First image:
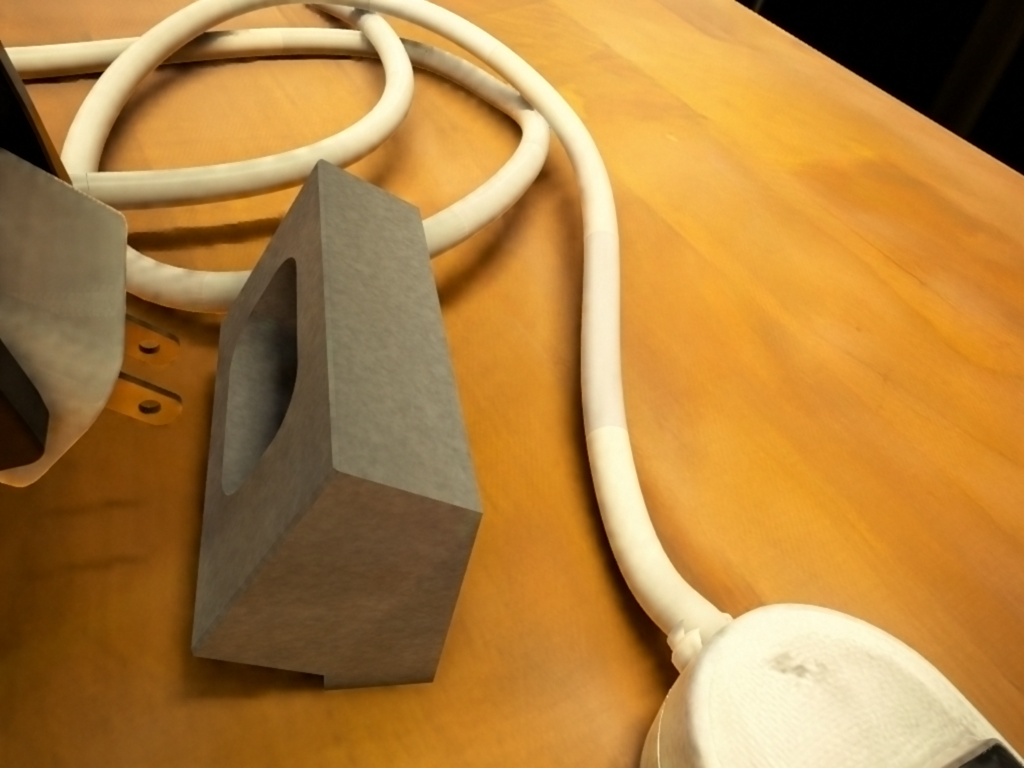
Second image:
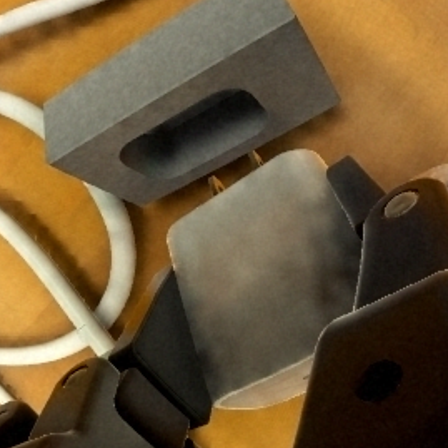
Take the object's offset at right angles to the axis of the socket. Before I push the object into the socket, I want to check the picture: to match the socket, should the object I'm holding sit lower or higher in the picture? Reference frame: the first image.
higher
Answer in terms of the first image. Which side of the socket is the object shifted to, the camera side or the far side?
The camera side, 4.8 mm.
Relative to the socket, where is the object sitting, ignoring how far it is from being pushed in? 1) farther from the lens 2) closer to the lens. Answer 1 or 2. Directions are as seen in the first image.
2
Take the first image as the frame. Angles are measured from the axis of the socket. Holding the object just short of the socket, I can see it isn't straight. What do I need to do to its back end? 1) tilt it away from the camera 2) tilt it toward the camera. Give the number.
1
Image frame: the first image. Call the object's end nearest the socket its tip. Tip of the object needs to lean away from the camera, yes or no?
No
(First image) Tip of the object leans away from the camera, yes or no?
Yes
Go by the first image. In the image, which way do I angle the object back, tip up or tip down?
Tip up
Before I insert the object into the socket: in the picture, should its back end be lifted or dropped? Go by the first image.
Dropped
